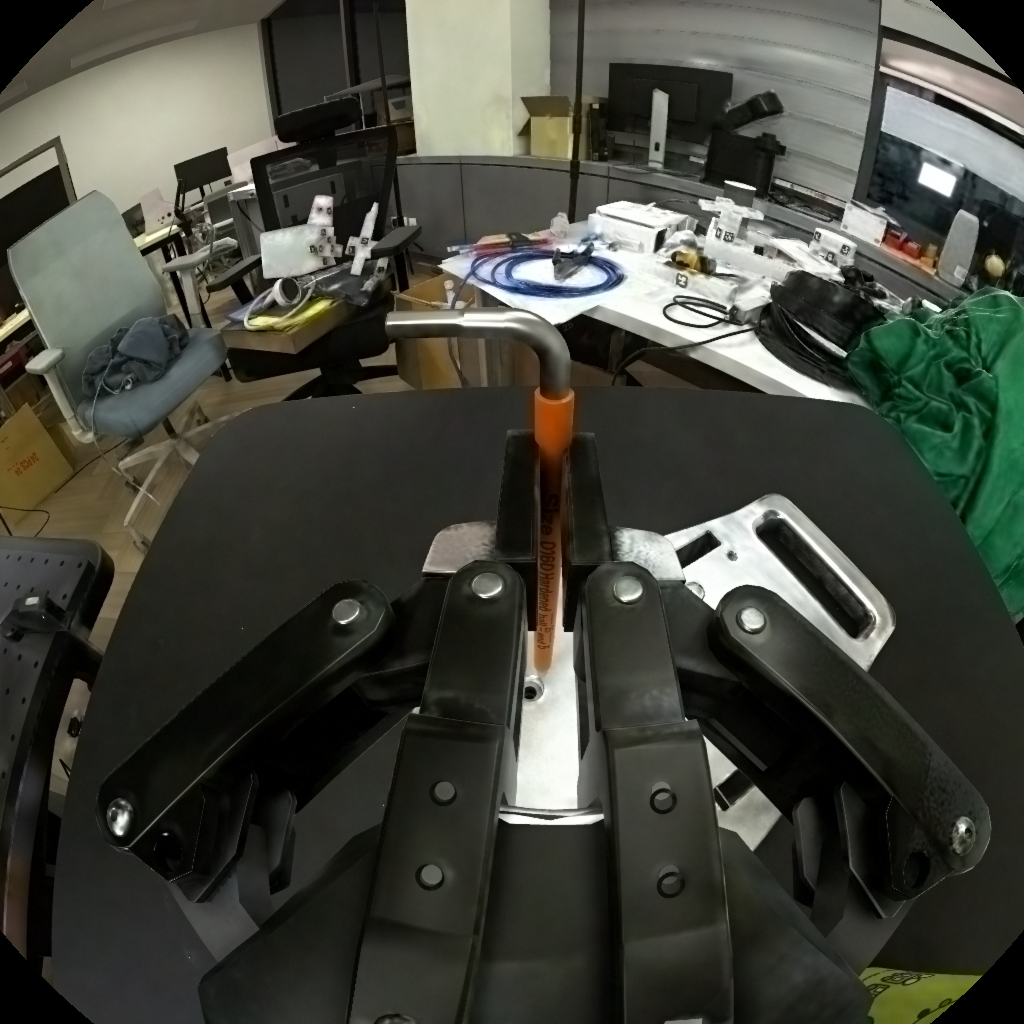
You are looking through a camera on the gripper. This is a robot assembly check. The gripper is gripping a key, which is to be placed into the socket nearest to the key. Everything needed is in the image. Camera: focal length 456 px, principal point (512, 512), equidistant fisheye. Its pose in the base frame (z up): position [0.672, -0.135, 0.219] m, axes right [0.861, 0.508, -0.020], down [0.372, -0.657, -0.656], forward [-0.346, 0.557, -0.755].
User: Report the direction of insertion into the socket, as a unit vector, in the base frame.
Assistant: [0.00, 0.00, -1.00]
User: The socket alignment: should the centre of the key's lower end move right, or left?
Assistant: Left
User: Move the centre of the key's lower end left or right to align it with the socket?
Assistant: Left
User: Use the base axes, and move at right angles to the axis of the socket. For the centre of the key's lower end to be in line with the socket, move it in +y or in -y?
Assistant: -y
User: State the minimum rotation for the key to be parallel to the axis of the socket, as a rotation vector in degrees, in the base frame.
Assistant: [0, 1, 0]
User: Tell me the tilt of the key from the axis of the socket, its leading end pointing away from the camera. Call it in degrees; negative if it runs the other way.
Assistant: -1
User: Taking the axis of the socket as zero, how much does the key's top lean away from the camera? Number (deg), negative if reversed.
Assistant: 1
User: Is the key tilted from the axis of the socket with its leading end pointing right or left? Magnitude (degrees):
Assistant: Right, 1°
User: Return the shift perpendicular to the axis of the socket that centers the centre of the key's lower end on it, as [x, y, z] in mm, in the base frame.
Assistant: [-2.3, -6.2, 0.0]
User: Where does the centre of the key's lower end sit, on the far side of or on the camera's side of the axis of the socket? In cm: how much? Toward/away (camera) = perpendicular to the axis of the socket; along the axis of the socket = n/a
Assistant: Far side, 0.5 cm
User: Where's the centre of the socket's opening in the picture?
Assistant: (530, 688)
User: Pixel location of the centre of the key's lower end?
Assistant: (541, 673)
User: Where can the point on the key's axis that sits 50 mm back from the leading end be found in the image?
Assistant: (544, 620)
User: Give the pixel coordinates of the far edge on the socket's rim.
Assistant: (531, 676)
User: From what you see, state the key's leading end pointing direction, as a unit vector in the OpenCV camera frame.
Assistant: [0.04, 0.66, 0.75]
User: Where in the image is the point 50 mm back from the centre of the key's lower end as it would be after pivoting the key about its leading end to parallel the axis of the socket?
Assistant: (547, 622)
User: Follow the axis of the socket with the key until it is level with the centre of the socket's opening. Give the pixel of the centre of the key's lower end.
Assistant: (541, 679)
